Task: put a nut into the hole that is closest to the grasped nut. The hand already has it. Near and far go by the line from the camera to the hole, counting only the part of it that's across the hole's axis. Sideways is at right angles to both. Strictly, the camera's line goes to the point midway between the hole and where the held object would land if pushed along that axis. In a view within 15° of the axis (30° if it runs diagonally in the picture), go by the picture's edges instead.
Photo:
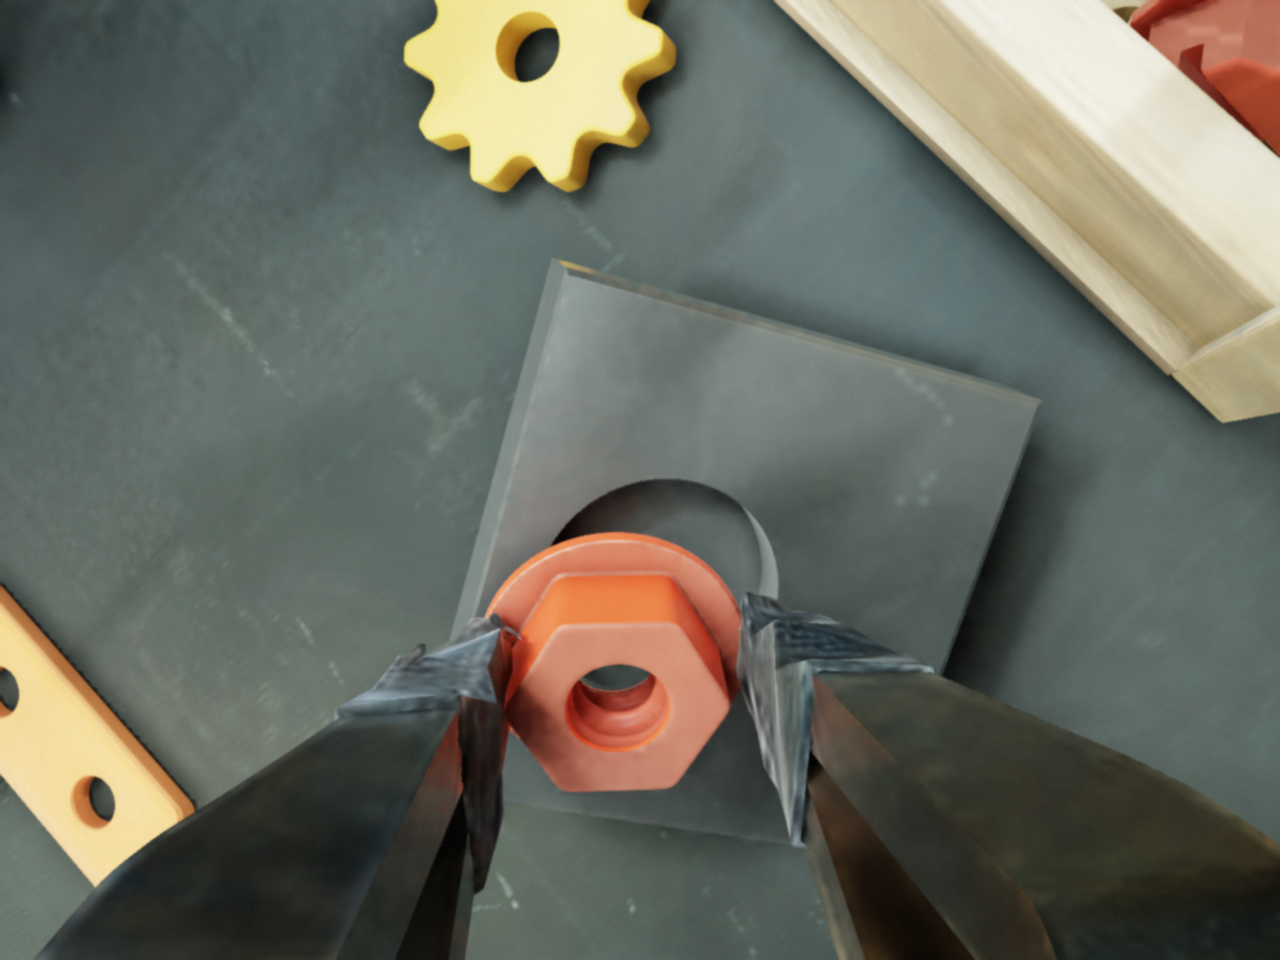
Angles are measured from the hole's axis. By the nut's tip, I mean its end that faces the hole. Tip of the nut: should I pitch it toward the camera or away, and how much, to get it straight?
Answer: Away, 4°
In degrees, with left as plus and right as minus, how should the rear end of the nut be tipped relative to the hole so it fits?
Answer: -11°
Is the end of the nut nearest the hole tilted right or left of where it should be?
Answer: right
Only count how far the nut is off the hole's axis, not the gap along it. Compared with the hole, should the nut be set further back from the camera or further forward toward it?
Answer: Further back
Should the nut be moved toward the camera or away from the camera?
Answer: away from the camera
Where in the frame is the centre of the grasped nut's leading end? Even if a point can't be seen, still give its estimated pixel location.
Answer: (612, 648)
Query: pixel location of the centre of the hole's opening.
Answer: (658, 599)
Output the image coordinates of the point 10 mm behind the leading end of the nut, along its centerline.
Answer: (616, 692)
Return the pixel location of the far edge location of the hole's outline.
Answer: (709, 696)
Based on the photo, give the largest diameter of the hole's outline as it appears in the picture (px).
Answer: 251 px
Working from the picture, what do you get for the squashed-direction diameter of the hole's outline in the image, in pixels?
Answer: 226 px
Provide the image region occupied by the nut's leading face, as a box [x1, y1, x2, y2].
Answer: [480, 530, 744, 756]
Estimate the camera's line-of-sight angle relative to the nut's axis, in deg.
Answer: 32°
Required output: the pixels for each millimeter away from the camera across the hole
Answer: 6.0
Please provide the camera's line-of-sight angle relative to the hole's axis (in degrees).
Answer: 25°
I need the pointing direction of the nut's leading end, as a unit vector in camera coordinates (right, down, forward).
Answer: [-0.06, -0.41, 0.91]
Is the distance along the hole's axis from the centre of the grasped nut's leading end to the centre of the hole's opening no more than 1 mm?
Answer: no
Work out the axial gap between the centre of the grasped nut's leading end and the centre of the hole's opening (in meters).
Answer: 0.0223 m
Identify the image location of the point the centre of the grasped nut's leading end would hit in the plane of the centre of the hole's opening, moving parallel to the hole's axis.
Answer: (584, 586)
